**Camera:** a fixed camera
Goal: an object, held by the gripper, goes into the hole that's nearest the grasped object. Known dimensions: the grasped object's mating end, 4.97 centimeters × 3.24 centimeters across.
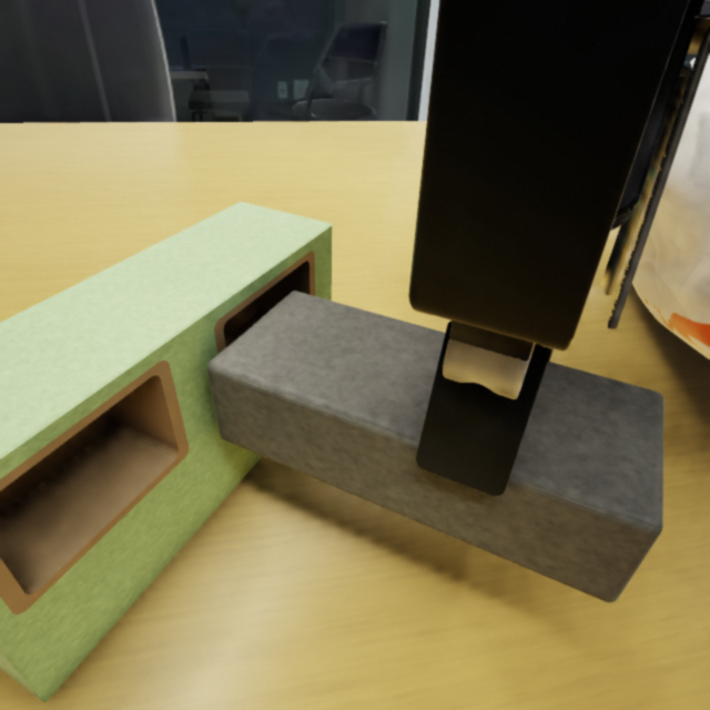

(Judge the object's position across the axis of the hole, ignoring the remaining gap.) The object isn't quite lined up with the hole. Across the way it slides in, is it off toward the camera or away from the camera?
toward

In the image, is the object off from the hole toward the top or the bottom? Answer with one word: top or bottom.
bottom

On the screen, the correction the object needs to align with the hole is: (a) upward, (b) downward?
(a) upward

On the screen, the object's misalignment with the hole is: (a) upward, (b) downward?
(b) downward
